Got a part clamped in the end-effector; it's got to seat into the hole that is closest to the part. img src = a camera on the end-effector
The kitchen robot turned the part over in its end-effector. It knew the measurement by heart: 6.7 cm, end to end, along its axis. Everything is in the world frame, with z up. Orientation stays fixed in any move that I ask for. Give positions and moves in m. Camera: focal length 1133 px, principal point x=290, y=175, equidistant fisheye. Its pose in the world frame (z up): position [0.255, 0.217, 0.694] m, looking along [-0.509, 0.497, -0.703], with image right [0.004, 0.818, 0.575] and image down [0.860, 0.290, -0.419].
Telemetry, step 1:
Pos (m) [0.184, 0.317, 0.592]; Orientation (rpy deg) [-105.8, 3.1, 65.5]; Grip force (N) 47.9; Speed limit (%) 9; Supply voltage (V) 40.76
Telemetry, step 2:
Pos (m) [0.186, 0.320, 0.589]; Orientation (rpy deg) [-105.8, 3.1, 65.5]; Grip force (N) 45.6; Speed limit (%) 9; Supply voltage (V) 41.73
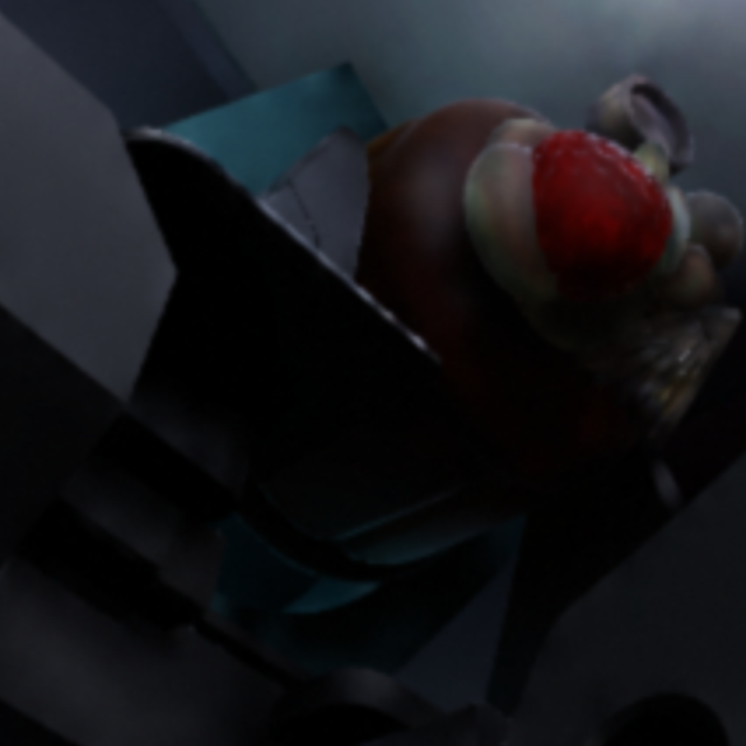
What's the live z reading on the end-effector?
0.589

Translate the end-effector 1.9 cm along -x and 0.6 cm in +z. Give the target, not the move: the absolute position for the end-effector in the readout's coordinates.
[0.167, 0.320, 0.595]

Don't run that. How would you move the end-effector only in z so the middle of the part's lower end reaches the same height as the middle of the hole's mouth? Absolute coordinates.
[0.186, 0.320, 0.585]
